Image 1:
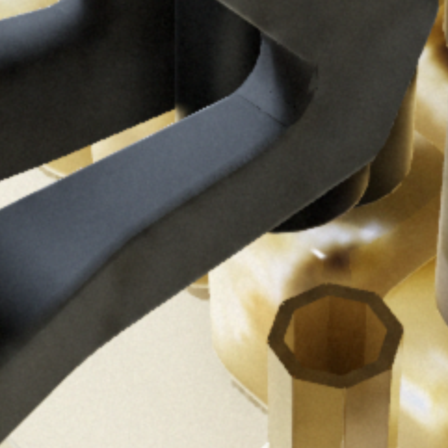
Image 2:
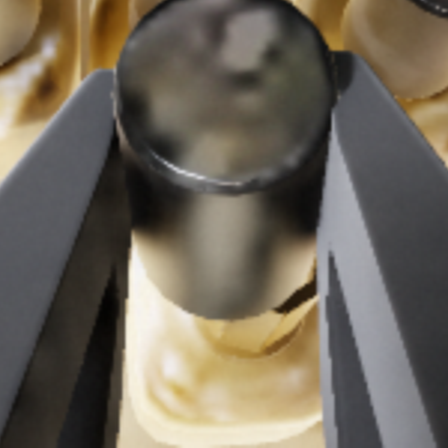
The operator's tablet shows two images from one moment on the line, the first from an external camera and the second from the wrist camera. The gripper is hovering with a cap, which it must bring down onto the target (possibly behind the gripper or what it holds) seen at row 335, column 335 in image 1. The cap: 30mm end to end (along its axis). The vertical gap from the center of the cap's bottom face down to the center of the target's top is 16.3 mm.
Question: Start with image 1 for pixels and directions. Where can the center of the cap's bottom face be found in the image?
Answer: [272, 178]

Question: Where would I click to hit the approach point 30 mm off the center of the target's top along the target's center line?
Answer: [340, 84]

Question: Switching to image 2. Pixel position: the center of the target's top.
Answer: [274, 249]

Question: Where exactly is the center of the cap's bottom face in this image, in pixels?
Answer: [226, 229]

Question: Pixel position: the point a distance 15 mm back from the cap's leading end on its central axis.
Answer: [225, 160]

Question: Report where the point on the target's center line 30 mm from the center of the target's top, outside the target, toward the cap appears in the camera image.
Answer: [319, 171]

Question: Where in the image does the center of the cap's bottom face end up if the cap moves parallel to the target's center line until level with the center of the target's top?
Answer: [211, 265]

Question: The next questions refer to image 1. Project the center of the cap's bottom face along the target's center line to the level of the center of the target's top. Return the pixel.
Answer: [274, 305]

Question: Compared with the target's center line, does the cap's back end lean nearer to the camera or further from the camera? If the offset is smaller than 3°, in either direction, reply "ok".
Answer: further

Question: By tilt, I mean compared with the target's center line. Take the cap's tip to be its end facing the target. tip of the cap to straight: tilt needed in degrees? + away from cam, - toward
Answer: +9°

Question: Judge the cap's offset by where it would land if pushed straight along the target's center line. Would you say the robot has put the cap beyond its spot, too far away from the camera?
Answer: Yes

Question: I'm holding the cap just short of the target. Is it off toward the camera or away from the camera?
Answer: It's off away from the camera.

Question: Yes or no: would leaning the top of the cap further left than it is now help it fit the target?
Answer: yes

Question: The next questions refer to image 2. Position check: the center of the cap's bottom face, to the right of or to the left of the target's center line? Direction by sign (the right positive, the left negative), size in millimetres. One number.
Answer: -6

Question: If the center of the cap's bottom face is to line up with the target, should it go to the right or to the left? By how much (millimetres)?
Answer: 6 mm right

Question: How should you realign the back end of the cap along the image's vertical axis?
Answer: Tilt it down

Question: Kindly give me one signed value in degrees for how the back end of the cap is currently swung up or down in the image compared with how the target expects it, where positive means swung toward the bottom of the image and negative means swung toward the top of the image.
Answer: -8°
